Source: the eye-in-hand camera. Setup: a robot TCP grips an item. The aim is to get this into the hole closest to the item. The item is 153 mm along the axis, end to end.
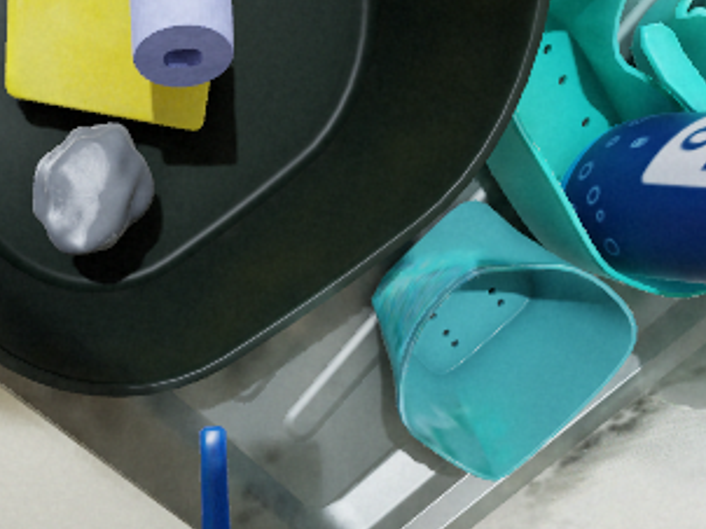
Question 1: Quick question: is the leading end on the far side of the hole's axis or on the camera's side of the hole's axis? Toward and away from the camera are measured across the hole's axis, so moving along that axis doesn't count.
Camera's side
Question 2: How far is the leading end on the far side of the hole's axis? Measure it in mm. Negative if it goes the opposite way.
-4
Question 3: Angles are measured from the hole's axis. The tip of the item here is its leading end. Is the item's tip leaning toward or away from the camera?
It's leaning toward the camera.
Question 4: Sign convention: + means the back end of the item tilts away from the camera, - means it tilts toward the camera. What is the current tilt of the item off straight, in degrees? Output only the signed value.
+5
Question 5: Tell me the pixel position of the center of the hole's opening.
x=183, y=58
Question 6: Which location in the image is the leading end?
x=212, y=426
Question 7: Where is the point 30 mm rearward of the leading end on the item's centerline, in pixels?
x=215, y=513
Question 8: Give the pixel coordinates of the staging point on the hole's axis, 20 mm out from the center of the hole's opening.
x=185, y=118
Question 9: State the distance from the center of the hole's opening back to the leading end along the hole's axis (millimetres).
124 mm
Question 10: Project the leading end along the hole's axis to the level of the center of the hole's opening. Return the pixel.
x=195, y=50
